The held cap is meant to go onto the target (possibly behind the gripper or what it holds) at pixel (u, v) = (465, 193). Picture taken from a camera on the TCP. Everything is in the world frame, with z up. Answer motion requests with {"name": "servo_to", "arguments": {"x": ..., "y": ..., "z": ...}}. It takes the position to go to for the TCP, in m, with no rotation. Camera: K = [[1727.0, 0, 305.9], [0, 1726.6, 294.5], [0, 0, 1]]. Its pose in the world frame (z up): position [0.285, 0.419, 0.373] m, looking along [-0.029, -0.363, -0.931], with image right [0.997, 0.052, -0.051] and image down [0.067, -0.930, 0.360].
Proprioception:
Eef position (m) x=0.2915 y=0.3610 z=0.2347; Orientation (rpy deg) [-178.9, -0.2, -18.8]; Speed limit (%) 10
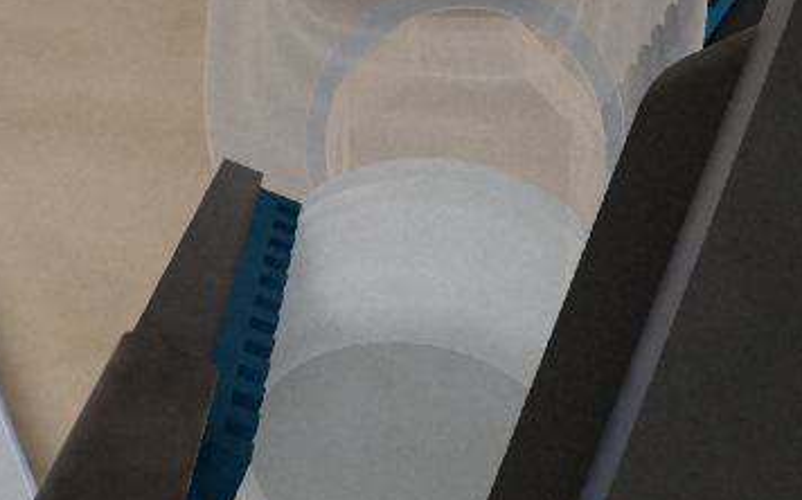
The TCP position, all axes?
x=0.2915 y=0.3610 z=0.2347
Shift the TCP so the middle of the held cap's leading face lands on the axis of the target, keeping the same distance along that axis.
{"name": "servo_to", "arguments": {"x": 0.2936, "y": 0.3674, "z": 0.2347}}
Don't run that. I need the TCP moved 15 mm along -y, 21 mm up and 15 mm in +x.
{"name": "servo_to", "arguments": {"x": 0.3065, "y": 0.3460, "z": 0.2557}}
